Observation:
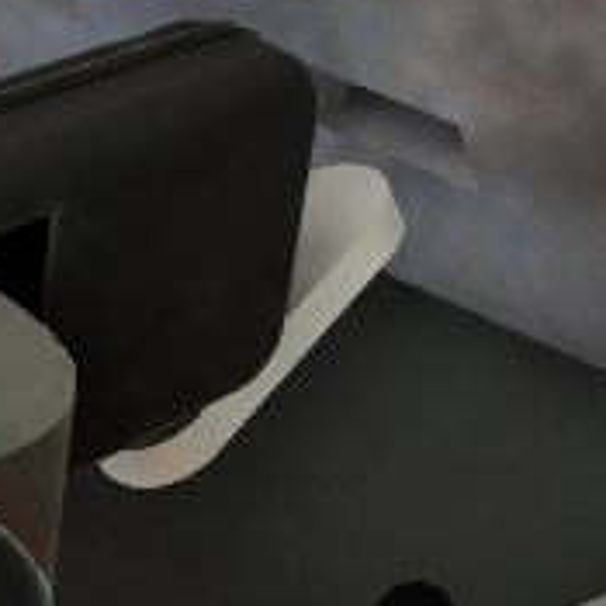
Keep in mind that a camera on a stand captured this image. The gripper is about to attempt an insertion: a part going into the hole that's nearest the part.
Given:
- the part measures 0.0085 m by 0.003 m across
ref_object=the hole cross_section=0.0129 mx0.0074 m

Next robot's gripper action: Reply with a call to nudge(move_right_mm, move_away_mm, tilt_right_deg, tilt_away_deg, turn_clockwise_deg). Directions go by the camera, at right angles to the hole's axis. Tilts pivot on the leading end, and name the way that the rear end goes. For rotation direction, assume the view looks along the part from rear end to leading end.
nudge(-1.3, 1.6, 6, 8, 15)
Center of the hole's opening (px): (387, 125)
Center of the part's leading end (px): (370, 184)
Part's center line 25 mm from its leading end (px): (117, 459)
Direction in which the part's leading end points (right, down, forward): [0.58, -0.60, 0.55]
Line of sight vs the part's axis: 59.4 degrees
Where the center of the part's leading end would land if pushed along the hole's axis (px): (410, 129)
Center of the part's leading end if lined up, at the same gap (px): (347, 179)
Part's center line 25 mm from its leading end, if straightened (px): (141, 500)
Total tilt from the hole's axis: 9.4 degrees
